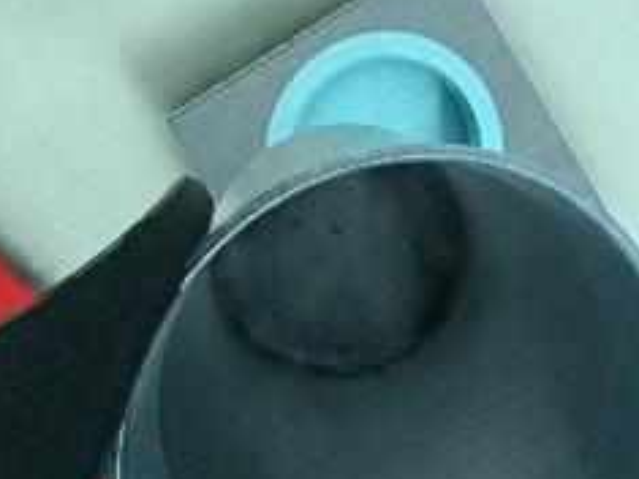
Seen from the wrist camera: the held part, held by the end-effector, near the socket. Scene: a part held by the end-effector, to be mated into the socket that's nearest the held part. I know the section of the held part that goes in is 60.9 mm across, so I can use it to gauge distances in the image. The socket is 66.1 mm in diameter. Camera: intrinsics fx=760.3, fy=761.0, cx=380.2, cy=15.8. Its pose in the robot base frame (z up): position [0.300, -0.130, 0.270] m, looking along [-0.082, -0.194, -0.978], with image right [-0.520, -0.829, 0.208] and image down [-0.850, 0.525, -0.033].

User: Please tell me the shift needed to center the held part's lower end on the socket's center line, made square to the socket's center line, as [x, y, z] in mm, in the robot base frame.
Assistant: [-5.8, -29.4, 0.0]
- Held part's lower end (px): [340, 250]
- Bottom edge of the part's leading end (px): [339, 374]
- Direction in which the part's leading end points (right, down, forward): [-0.18, -0.02, 0.98]
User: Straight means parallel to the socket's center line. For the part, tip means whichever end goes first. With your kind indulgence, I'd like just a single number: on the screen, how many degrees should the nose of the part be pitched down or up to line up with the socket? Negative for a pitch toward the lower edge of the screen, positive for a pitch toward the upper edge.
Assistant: -2.8°
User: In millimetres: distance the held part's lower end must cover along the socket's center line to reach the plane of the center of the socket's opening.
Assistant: Hard to tell at this size: probably 71 to 98 mm. A closer look would settle it.
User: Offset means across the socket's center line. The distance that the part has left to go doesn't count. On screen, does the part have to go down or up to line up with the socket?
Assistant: Up
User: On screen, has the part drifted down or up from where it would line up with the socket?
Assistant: Down
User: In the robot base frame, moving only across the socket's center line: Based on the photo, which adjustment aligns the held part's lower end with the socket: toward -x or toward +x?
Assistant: -x
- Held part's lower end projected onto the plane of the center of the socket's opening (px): [304, 188]
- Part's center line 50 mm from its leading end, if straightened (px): [387, 331]
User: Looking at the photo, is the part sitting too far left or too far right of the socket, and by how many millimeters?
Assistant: Too far left, 28 mm
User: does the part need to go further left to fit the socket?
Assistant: no
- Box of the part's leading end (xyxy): [213, 126, 460, 374]
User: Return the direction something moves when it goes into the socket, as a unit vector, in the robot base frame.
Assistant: [0.00, 0.00, -1.00]
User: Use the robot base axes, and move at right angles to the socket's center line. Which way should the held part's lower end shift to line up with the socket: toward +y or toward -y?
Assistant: -y
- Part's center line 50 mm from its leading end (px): [380, 346]
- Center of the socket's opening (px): [388, 153]
